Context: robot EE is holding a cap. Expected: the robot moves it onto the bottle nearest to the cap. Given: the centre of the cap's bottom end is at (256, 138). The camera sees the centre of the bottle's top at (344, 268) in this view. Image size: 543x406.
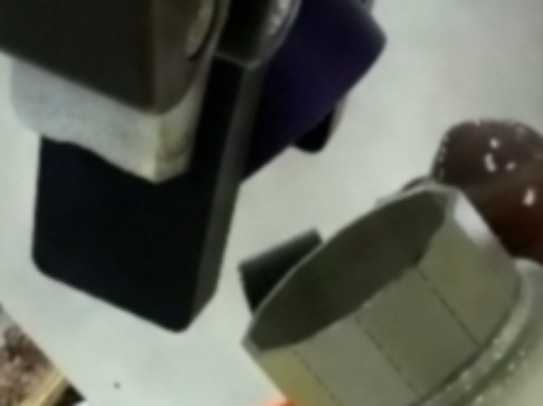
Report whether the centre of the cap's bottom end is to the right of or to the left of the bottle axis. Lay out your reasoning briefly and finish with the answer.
Lower end at (256, 138), bottle at (344, 268)
Gap along the axis ≈ 21.2 mm
Pushed straight on, it lands at (356, 262)
Its miss has a component of 12.8 px right
Scale that way ≈ 7.65 px/mm
Offset = 12.8 / 7.65 = 1.7 mm
Final answer: Right
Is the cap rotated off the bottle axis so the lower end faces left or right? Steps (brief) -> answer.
Lower end at (256, 138)
10 mm back along its center line: (208, 75)
If it were straight, that would be at (207, 76)
The difference has a component of 2.2 px right
At about 8.05 px/mm, that's 2.2 / 8.05 = 0.3 mm
Its top leans asin(0.3 / 10) = 2° that way, so its lower end points left
Final answer: Left
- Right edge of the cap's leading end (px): (388, 35)
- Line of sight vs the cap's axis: 81°
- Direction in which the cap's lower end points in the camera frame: [0.62, 0.76, 0.21]
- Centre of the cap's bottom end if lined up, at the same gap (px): (245, 145)
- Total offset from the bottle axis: 2.1 mm
